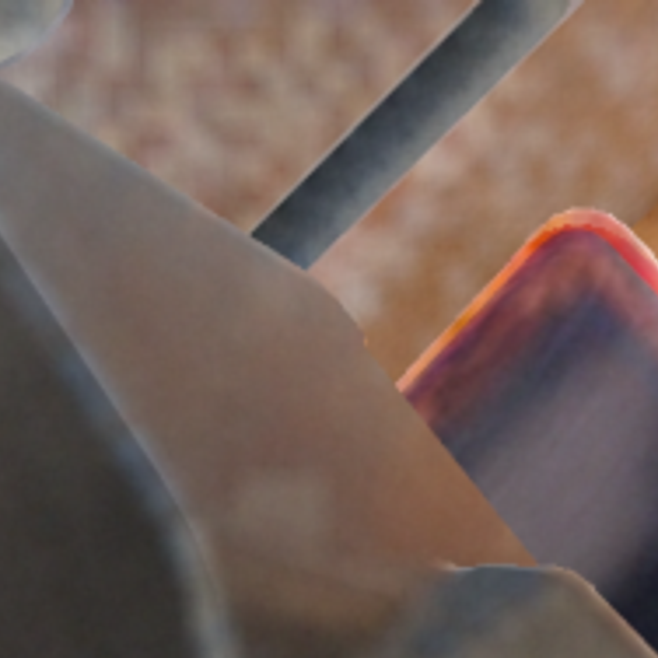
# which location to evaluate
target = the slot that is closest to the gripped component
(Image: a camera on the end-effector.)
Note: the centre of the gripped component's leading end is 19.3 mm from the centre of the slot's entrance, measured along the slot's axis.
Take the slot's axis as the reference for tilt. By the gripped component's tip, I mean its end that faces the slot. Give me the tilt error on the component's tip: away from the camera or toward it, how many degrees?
Away from the camera, 3°

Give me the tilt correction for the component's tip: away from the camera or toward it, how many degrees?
Toward the camera, 3°

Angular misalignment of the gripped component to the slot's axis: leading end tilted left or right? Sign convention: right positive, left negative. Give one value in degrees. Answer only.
-3

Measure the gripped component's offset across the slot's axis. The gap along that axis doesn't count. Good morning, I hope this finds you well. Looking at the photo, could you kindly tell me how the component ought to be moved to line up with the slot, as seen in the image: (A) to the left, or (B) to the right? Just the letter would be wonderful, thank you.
B

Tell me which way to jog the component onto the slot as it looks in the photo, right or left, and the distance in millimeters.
Right, 9 millimeters

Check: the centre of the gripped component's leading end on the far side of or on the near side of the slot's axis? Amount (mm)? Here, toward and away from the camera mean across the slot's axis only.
far side, 16 mm

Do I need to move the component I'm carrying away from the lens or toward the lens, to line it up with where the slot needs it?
I need to move it toward the lens.
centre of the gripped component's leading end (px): (395, 394)
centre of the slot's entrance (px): (326, 206)
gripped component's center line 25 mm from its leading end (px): (508, 523)
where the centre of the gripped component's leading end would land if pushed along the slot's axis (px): (314, 292)
